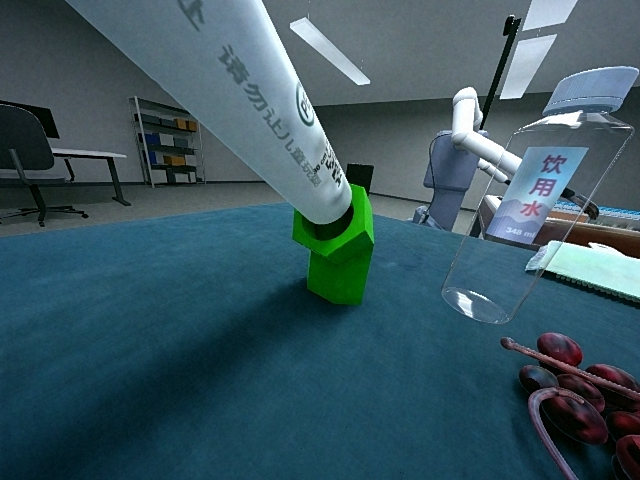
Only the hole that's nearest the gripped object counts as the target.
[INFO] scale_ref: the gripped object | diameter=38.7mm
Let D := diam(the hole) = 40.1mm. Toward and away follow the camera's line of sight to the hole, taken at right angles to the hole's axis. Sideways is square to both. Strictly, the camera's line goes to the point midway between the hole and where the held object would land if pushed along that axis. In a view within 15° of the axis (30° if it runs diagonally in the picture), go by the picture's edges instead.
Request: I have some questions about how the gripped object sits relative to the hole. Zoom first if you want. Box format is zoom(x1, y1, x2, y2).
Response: zoom(50, 0, 390, 340)
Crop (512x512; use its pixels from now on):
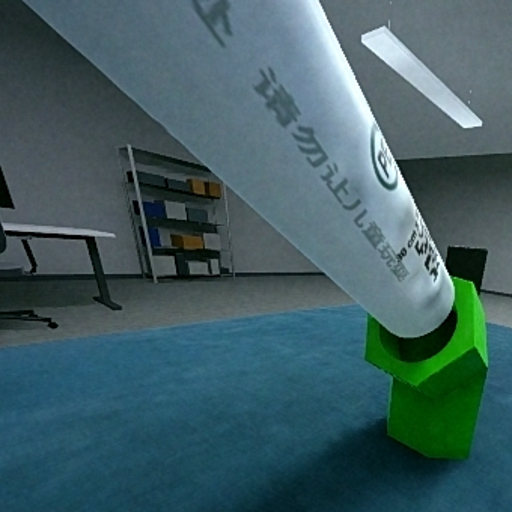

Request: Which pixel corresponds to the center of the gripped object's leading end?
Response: [416, 301]

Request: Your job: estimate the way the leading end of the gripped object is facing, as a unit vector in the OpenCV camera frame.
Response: [0.39, 0.31, 0.86]

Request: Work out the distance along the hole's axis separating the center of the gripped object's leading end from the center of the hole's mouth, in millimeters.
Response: 1

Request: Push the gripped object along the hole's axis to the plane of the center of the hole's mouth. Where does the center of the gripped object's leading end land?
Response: [416, 302]

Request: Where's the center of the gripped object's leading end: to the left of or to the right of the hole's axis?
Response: right

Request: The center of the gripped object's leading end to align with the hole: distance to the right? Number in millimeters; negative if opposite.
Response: -6

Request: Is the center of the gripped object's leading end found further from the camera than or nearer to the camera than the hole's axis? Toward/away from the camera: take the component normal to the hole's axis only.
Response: further

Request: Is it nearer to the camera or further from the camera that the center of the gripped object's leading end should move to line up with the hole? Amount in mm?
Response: 9 mm nearer

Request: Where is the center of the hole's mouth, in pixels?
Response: [416, 322]

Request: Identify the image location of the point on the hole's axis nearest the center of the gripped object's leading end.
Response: [415, 321]
